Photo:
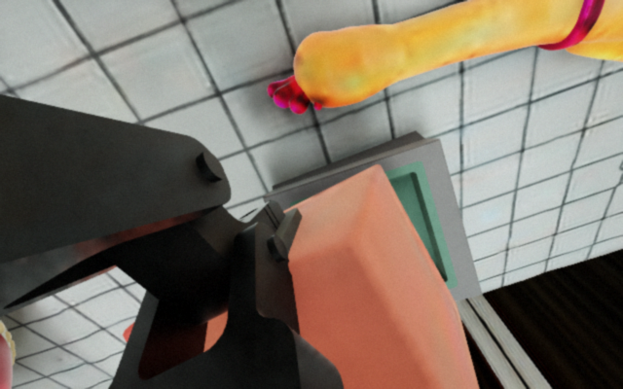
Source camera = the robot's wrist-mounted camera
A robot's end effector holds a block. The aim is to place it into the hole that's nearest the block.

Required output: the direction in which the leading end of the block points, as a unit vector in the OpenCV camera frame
[0.28, -0.30, 0.91]

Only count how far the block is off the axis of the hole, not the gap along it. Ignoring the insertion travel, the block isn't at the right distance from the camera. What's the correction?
Move it farther from the camera.

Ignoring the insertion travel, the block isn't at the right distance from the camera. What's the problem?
It's too close to the camera.

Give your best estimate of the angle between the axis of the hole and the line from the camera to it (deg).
22

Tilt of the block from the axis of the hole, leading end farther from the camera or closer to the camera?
closer

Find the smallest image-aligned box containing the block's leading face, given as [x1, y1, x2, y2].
[248, 161, 458, 342]

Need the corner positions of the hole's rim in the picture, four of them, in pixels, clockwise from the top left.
(299, 208), (416, 170), (448, 281), (336, 310)

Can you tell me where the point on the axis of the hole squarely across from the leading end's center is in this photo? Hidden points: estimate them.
(387, 280)

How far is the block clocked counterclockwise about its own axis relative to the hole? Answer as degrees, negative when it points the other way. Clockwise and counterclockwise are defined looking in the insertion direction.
11

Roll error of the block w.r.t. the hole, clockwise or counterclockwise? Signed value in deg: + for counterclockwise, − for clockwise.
11

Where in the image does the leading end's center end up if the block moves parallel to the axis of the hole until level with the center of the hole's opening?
(343, 233)

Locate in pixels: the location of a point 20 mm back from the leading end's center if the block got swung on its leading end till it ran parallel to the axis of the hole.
(347, 286)

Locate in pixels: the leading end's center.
(346, 264)

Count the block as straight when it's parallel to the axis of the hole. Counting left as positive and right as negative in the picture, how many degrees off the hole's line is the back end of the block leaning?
13°

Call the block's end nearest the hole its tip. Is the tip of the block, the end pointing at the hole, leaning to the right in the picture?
Yes

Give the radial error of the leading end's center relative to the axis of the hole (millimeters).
19.6
